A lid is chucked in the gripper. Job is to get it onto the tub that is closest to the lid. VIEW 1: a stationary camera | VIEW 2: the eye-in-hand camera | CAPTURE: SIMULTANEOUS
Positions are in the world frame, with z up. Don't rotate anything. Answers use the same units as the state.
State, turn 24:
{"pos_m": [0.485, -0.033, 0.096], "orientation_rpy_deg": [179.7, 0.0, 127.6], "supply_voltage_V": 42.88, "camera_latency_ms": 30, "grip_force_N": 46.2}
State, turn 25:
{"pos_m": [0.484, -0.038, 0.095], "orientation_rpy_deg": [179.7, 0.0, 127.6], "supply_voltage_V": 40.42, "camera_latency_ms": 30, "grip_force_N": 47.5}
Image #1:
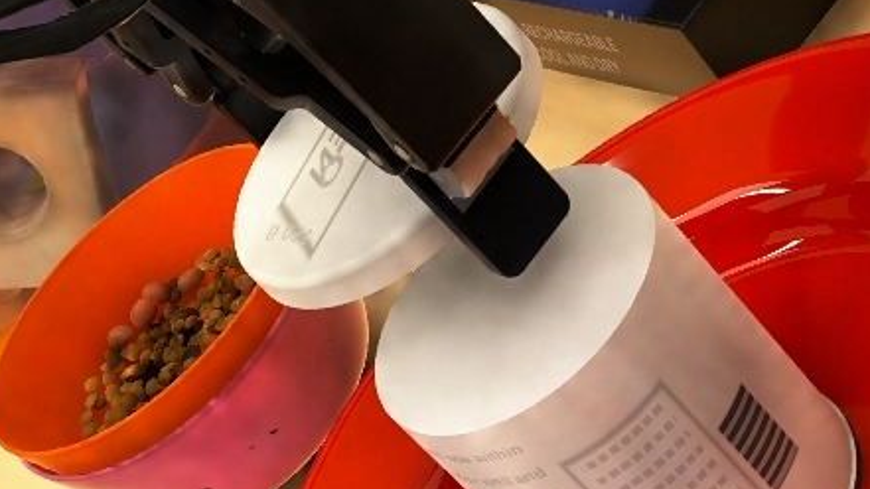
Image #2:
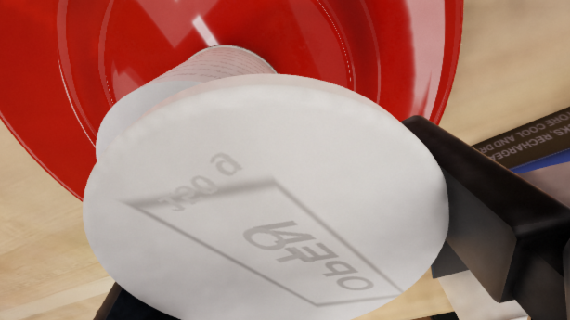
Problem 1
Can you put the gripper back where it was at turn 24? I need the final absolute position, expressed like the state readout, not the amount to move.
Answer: [0.485, -0.033, 0.096]
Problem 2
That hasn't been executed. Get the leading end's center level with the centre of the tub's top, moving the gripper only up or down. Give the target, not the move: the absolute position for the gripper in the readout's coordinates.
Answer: [0.484, -0.038, 0.066]
